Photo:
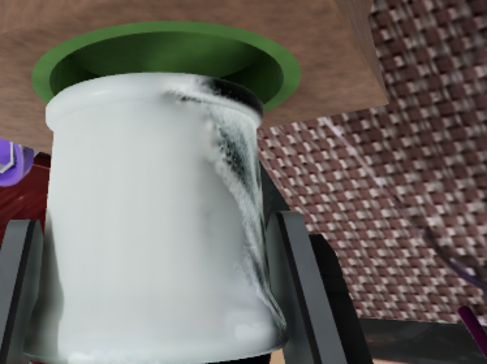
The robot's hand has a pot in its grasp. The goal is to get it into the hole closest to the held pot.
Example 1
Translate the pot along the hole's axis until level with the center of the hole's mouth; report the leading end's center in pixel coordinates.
(155,101)

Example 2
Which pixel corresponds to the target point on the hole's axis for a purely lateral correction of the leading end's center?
(167,97)

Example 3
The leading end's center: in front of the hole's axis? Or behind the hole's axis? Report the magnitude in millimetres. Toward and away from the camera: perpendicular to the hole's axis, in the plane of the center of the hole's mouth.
9.2 mm behind

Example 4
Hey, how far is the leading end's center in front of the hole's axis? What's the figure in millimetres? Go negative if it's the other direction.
-9.2

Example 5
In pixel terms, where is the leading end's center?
(155,109)

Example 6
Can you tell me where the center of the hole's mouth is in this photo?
(167,89)

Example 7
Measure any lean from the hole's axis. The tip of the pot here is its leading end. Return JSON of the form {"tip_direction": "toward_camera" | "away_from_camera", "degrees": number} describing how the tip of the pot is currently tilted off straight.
{"tip_direction": "toward_camera", "degrees": 4}

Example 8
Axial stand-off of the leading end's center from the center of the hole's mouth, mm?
2.7 mm
